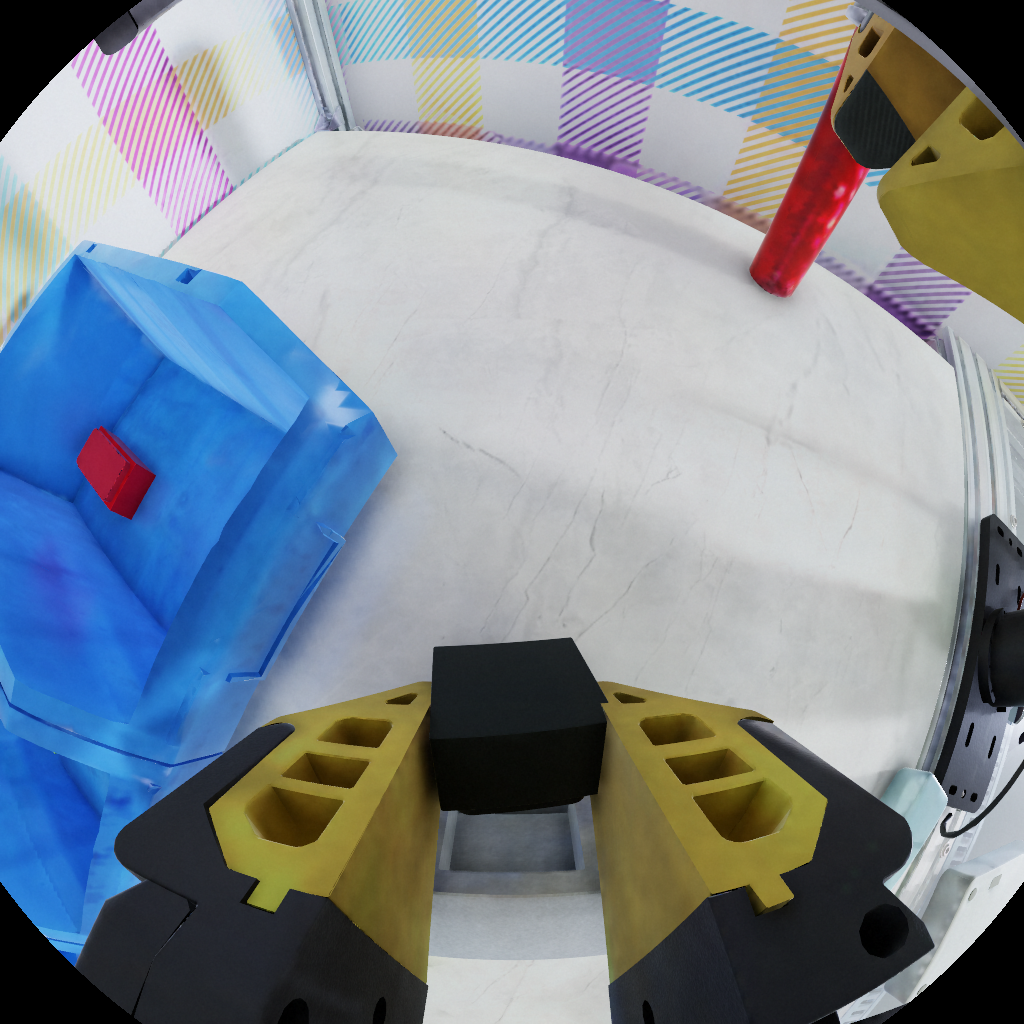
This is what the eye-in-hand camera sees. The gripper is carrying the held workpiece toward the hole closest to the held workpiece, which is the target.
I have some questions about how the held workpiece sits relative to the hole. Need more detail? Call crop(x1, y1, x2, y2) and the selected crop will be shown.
crop(300, 560, 680, 940)
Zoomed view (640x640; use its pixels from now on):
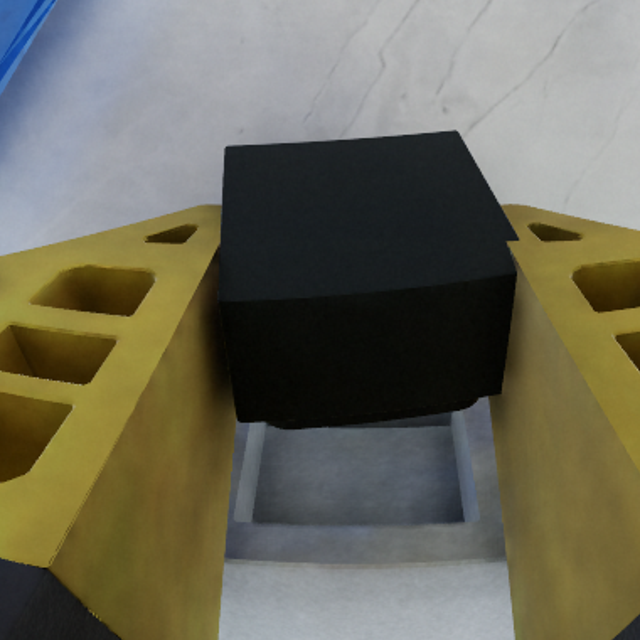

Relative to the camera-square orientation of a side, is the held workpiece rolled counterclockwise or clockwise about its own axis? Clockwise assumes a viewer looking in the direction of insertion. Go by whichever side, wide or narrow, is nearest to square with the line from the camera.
Counterclockwise

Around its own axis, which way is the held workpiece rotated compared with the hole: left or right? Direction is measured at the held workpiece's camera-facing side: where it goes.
Right

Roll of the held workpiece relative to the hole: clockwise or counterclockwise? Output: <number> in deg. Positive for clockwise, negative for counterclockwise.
-8

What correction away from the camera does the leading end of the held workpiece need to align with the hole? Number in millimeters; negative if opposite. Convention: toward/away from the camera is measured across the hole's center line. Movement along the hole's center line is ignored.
1.9

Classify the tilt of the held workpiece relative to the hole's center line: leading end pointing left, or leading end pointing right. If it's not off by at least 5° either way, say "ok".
ok

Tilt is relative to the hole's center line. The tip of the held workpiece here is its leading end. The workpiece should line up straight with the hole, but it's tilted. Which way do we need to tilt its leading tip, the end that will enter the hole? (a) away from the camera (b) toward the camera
b

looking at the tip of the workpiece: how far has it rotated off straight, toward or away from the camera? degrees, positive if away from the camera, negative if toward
+4°

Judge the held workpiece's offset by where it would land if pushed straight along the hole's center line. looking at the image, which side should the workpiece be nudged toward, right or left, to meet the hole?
left

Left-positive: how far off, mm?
-0.7 mm

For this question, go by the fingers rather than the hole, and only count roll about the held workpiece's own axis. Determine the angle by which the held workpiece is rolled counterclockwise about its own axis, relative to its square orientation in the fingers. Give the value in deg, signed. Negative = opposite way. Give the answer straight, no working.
8
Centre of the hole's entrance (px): (357, 442)
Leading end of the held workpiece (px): (360, 350)
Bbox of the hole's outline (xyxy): [232, 369, 480, 521]
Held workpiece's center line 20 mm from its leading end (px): (359, 233)
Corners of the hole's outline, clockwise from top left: (259, 370), (456, 369), (480, 521), (232, 521)
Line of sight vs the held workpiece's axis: 45°
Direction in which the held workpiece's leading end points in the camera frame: [0.01, 0.98, 0.20]
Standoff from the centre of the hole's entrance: 21.5 mm
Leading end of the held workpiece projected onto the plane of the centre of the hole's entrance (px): (361, 451)
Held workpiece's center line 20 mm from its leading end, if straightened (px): (359, 226)
